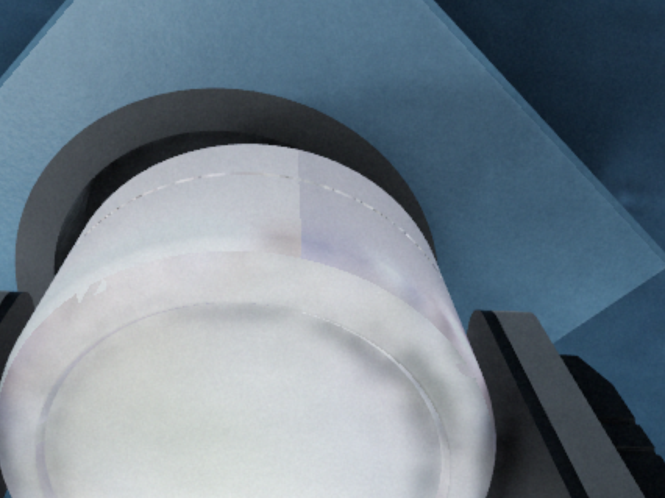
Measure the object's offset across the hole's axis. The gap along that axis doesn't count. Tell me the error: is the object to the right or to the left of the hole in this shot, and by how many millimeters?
To the right, 6 millimeters
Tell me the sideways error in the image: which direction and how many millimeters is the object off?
Right, 6 mm
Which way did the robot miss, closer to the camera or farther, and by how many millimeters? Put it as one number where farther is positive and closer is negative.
-7 mm
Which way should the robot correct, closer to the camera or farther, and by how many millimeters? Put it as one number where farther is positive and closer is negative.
+7 mm
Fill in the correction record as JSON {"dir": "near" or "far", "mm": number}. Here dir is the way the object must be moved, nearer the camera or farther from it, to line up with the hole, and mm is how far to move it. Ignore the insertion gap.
{"dir": "far", "mm": 7}
